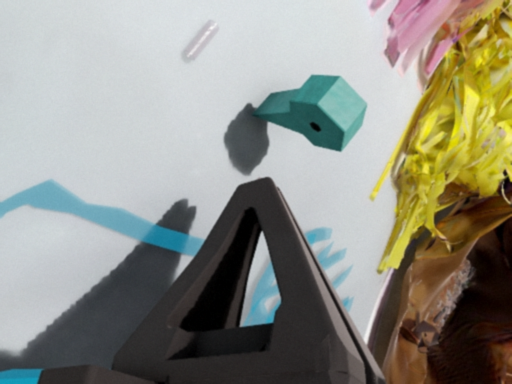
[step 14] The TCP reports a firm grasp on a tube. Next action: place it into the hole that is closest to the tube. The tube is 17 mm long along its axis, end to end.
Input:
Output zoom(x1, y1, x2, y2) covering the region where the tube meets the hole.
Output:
zoom(240, 80, 350, 190)
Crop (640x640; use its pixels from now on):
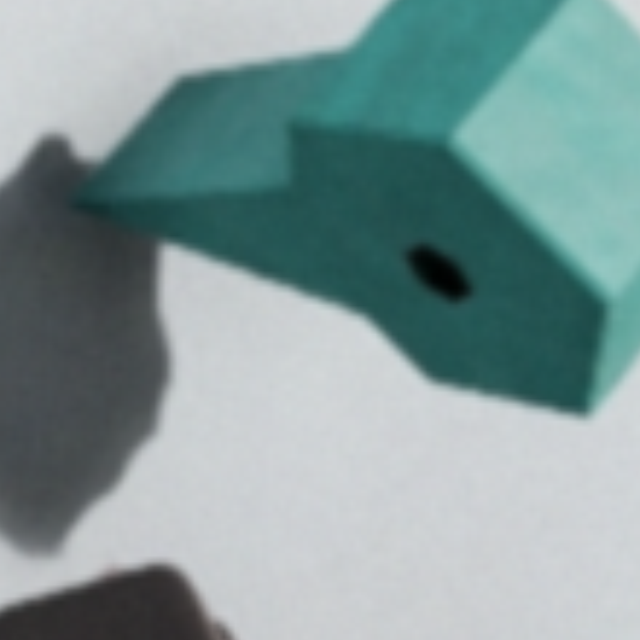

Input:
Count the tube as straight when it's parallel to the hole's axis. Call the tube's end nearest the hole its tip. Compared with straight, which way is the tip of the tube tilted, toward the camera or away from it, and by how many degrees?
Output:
Toward the camera, 12°

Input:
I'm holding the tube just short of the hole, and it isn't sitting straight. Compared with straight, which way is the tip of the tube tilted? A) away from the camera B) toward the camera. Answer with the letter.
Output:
B

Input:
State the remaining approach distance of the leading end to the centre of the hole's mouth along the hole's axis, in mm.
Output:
33 mm

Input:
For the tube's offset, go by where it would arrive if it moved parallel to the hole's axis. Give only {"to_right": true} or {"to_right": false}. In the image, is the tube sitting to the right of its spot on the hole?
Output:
{"to_right": false}

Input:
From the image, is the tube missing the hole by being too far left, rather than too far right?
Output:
Yes

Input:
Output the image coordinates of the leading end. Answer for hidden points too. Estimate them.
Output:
(133, 588)

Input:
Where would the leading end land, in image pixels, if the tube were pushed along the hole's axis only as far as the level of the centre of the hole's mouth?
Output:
(414, 250)

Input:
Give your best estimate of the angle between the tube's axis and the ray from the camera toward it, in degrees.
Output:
85

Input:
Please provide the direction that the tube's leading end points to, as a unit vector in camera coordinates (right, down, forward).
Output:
[0.73, -0.68, 0.06]

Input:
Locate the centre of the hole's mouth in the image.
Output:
(438, 273)
